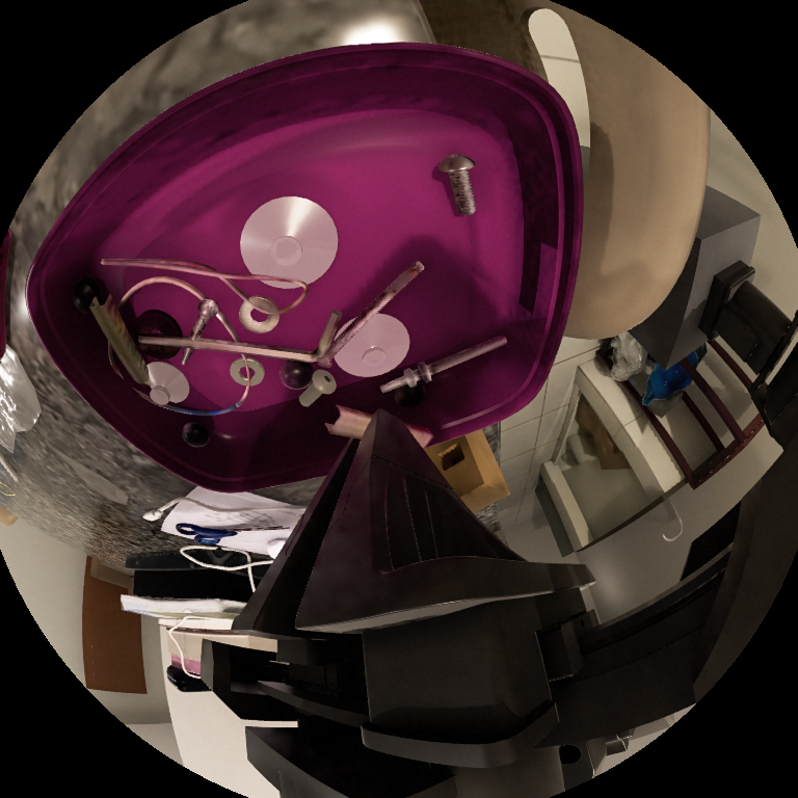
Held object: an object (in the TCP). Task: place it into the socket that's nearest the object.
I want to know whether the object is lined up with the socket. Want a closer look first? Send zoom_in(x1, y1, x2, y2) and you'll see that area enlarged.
zoom_in(390, 380, 500, 490)
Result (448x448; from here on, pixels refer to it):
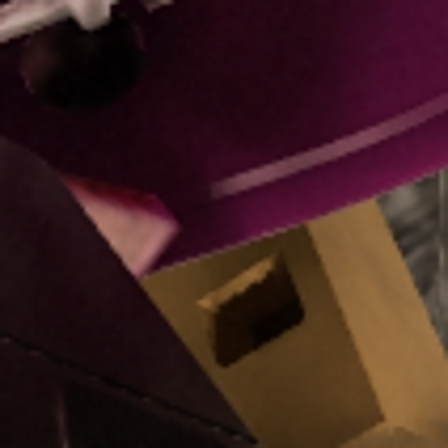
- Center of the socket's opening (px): (250, 310)
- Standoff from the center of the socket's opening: 21.8 mm
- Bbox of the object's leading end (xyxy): [110, 195, 182, 286]

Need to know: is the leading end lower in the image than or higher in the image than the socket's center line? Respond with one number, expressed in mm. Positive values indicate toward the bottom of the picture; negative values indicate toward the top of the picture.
-1.8

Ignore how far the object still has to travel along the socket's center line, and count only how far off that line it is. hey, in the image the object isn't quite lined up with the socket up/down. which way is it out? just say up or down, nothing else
up
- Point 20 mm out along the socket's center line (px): (148, 262)

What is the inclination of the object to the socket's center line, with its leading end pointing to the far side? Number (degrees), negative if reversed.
4
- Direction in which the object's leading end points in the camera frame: [0.68, 0.23, 0.70]
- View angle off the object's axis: 39°
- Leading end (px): (145, 241)
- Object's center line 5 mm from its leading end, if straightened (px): (115, 226)
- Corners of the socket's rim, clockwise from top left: (195, 303), (280, 249), (308, 318), (219, 371)

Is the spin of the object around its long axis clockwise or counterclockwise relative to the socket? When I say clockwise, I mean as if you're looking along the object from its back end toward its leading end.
Counterclockwise

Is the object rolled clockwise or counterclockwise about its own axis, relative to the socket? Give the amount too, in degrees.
Counterclockwise, 16°
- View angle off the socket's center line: 35°
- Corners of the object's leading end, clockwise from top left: (155, 195), (182, 228), (135, 286), (110, 253)
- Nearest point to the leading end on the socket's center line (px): (138, 257)
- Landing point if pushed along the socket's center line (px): (256, 296)
